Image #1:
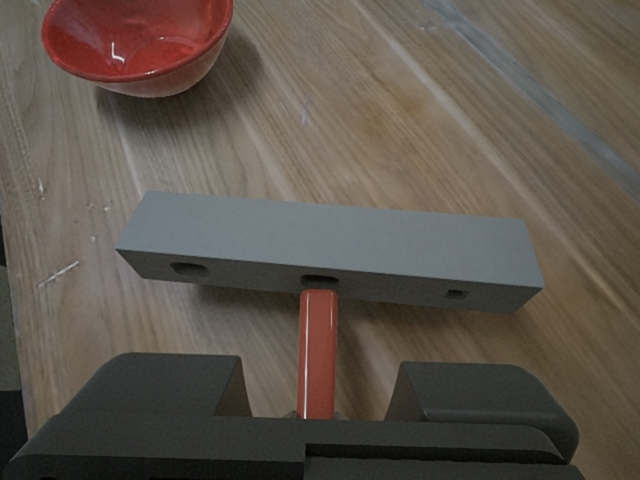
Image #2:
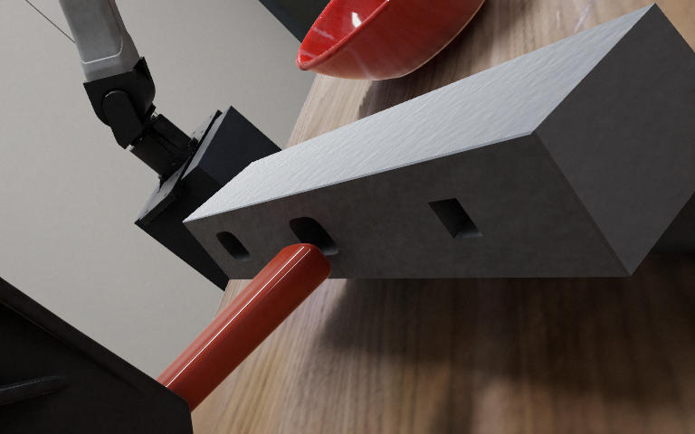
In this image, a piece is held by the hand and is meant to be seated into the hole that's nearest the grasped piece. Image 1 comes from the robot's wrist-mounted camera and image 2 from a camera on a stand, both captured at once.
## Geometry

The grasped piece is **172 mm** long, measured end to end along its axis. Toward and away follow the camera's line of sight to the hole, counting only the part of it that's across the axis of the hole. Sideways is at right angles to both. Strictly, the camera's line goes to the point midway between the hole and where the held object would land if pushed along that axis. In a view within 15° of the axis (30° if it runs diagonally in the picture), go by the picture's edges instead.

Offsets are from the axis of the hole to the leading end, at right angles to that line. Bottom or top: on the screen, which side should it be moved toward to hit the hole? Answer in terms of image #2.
top
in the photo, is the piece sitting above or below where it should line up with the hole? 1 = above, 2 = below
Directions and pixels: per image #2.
2
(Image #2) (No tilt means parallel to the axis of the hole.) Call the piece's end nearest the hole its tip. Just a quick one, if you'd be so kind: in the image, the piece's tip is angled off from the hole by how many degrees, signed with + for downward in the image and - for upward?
-2°
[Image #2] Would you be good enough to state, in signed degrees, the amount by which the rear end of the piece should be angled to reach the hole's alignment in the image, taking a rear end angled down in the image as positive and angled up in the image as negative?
-2°
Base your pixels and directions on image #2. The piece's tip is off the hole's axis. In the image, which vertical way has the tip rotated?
Up
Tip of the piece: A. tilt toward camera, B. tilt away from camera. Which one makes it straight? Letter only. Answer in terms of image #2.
A
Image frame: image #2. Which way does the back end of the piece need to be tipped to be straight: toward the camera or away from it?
The back end needs to be tipped away from the camera.
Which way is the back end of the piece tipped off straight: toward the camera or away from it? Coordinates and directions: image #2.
The back end is tipped toward the camera.
